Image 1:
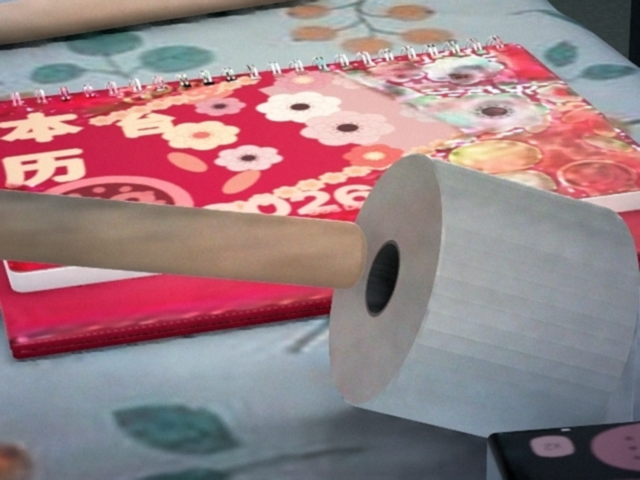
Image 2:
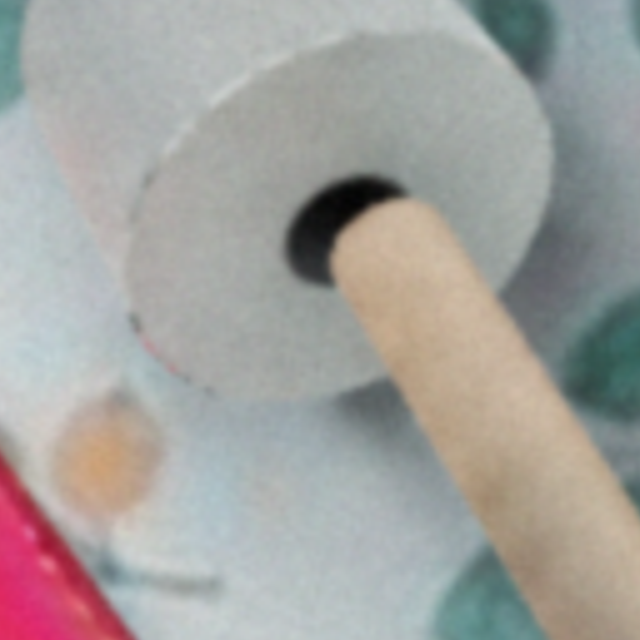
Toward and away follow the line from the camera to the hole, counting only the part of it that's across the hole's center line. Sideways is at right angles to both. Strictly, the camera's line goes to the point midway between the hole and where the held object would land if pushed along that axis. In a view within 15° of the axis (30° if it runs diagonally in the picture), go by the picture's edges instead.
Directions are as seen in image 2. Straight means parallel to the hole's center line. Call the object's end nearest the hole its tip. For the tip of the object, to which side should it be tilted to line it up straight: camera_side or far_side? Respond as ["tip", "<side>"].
["tip", "far_side"]

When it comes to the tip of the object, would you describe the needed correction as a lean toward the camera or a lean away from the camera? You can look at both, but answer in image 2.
Away

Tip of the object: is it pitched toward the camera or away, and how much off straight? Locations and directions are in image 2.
Toward, 12°

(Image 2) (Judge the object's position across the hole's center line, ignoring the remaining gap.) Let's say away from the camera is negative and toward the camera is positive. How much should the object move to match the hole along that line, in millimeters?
-6.4 mm

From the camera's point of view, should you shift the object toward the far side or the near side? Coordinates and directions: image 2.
The far side

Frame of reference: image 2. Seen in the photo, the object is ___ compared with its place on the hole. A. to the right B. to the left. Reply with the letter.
A

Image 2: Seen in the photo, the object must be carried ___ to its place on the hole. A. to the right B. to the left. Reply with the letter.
B
